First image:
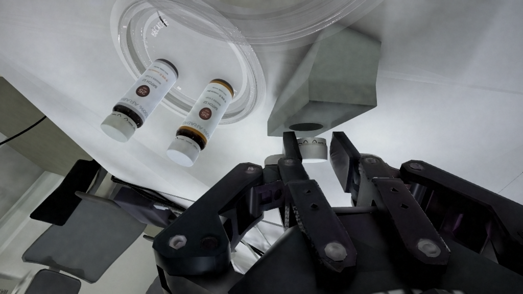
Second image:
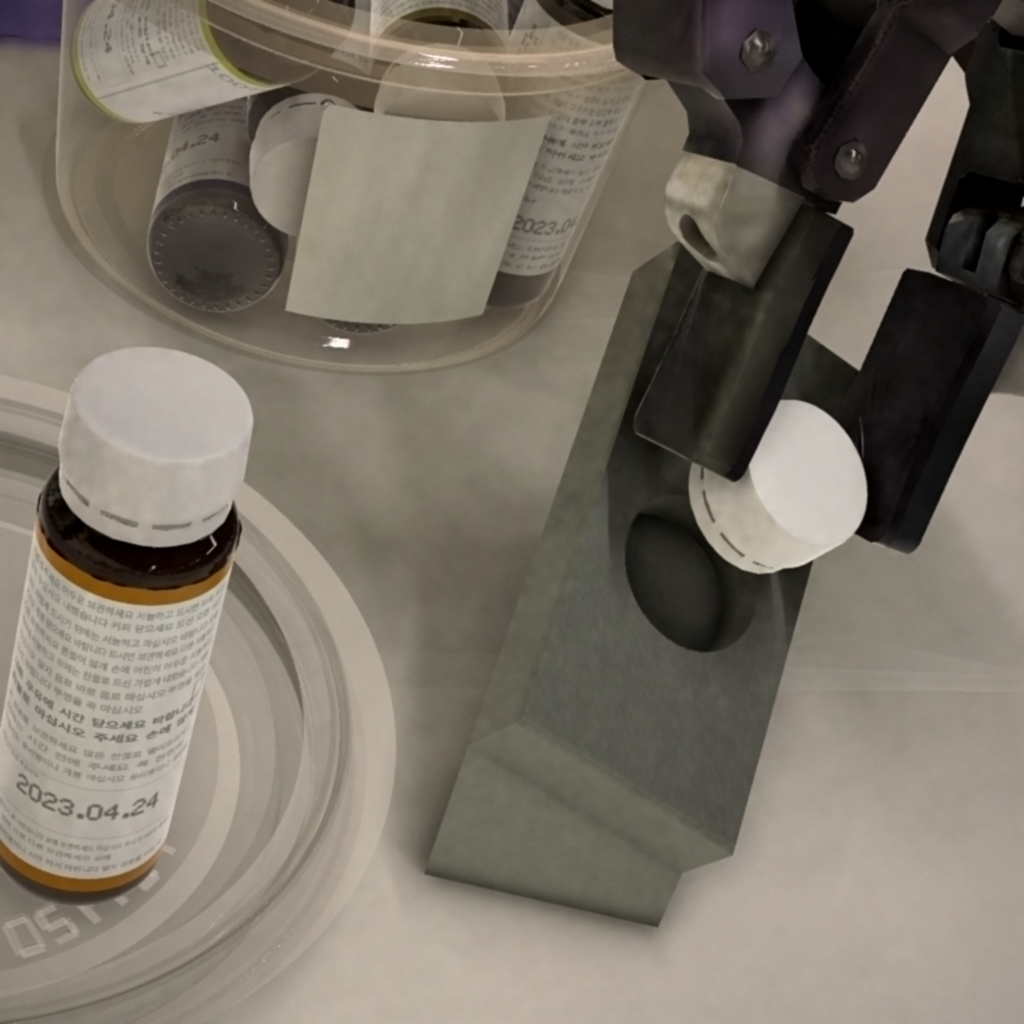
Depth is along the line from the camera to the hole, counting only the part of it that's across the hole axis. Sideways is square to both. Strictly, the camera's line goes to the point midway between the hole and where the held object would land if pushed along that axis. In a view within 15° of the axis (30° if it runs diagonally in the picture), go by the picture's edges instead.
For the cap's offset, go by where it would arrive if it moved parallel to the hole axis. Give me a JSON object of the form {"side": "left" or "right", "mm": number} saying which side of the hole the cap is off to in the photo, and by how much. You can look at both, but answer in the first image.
{"side": "right", "mm": 2.3}
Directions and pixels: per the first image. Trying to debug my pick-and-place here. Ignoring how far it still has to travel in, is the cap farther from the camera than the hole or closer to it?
Closer
